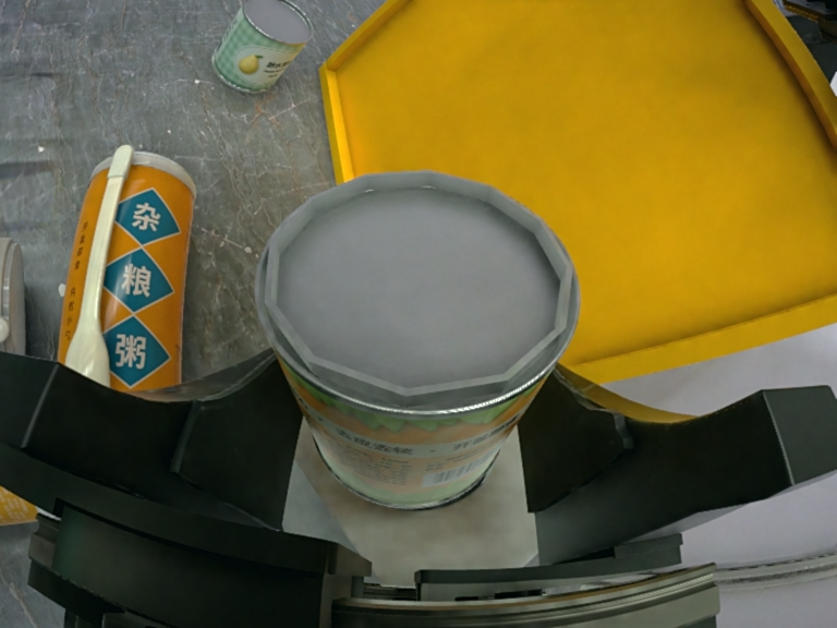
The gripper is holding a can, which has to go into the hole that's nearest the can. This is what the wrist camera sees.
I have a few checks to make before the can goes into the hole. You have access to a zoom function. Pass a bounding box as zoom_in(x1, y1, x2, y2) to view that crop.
zoom_in(170, 110, 650, 590)
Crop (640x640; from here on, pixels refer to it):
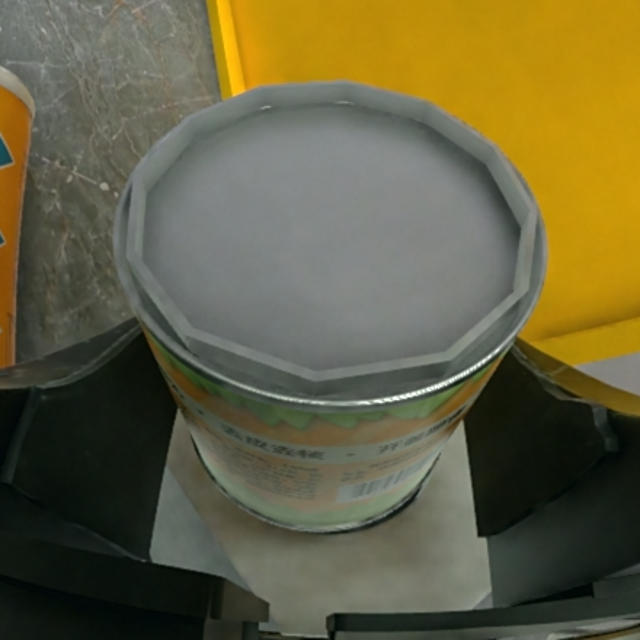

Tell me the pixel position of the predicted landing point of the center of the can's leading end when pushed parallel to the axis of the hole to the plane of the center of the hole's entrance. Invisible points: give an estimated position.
(316, 435)

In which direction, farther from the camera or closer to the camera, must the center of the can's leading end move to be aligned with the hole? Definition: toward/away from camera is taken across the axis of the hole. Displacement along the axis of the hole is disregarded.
farther

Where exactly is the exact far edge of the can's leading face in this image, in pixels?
(330, 298)

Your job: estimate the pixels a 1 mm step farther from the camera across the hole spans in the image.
2.7

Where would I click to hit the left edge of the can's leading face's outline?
(191, 387)

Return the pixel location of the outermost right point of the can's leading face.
(446, 414)

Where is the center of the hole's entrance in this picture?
(330, 423)

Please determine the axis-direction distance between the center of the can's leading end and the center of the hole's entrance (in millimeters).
26.2 mm

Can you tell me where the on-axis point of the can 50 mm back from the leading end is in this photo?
(325, 308)

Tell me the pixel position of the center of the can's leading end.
(318, 403)
